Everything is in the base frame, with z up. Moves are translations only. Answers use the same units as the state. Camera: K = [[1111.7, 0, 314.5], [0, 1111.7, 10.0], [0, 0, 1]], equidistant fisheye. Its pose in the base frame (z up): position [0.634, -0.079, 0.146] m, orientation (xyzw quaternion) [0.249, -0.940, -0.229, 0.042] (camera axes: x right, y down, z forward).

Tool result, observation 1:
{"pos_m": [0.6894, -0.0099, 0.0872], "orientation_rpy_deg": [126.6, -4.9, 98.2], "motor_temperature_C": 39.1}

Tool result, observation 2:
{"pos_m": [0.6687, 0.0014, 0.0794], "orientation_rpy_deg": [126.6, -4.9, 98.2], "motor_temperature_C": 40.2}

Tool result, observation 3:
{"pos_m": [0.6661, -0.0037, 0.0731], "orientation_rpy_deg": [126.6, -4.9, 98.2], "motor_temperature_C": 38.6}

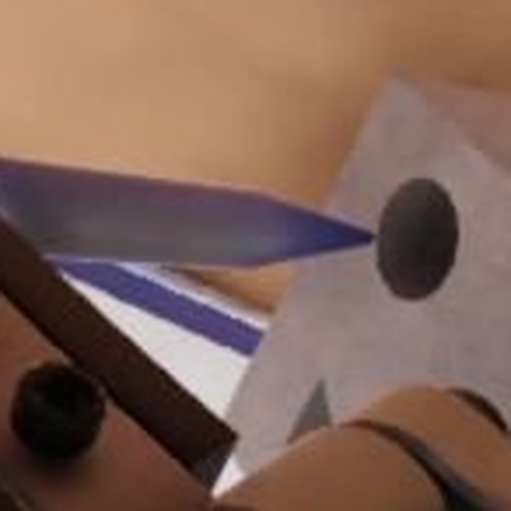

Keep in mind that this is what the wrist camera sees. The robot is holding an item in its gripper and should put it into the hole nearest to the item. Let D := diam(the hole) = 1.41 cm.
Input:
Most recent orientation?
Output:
[126.6, -4.9, 98.2]

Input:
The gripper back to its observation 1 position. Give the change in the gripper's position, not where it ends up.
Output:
[0.0233, -0.0062, 0.0141]

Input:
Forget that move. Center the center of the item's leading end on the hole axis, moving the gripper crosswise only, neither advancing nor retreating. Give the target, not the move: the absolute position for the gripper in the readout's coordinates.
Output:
[0.6641, -0.0087, 0.0774]
